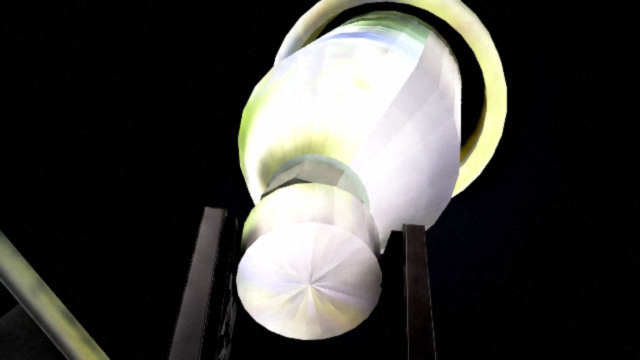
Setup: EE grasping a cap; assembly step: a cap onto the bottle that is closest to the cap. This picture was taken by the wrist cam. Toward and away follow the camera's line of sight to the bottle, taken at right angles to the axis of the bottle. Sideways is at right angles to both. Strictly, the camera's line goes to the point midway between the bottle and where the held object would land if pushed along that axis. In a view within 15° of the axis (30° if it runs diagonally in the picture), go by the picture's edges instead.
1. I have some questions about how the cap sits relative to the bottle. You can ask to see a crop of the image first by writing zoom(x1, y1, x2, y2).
zoom(190, 110, 440, 360)
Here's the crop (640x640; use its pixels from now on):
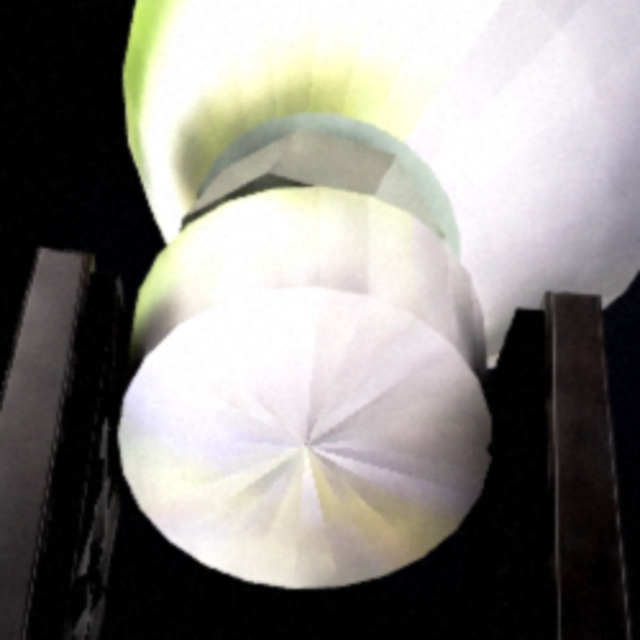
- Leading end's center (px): [308, 325]
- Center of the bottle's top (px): [289, 301]
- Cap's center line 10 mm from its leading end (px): [306, 395]
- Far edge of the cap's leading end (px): [239, 445]
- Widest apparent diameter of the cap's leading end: 334 px
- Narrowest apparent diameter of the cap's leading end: 279 px
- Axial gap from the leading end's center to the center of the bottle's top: 5 mm
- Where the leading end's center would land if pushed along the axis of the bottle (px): [322, 300]
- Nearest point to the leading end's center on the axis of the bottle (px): [275, 326]
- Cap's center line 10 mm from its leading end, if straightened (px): [280, 378]
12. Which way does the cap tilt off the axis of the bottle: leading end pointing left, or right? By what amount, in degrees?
14° left
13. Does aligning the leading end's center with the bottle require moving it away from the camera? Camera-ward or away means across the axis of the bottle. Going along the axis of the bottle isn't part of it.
Yes
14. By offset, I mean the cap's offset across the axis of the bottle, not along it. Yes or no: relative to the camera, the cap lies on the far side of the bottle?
No
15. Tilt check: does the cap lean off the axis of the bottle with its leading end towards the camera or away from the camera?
Towards
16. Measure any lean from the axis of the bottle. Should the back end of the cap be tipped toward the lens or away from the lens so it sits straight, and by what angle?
Toward the lens, 2°
